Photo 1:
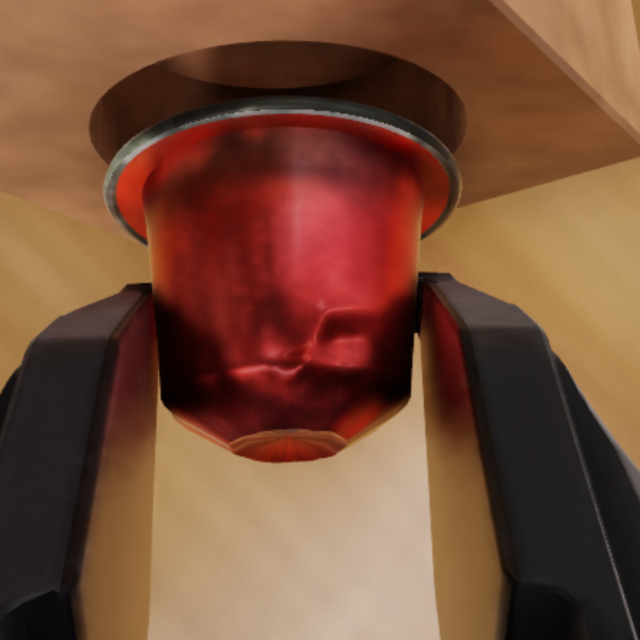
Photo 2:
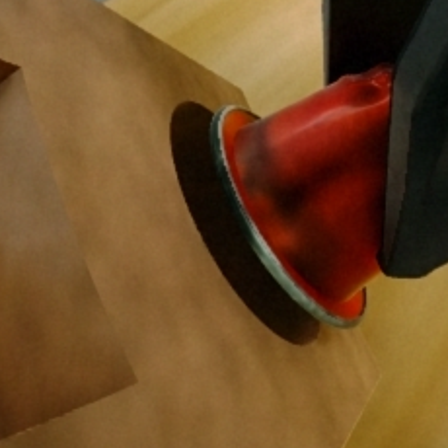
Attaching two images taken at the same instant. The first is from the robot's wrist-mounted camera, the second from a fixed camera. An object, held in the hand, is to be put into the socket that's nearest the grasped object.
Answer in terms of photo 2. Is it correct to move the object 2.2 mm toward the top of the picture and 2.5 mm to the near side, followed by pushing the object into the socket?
Not yet. Swing the object's rear end 3.6° toward the bottom of the picture and 4.4° to the far side, pivoting on its leading end. Then make that move, and slide it straight in.
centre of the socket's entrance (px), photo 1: (280,137)
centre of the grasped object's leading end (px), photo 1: (284,190)
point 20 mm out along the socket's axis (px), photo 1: (285,322)
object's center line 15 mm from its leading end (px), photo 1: (286,322)
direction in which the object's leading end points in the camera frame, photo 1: [-0.05, -0.88, 0.47]
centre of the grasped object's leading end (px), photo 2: (289,217)
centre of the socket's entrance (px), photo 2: (251,220)
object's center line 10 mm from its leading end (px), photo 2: (346,181)
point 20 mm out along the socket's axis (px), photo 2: (374,154)
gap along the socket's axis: 4.6 mm
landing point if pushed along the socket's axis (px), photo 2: (263,230)
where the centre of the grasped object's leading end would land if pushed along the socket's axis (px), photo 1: (283,150)
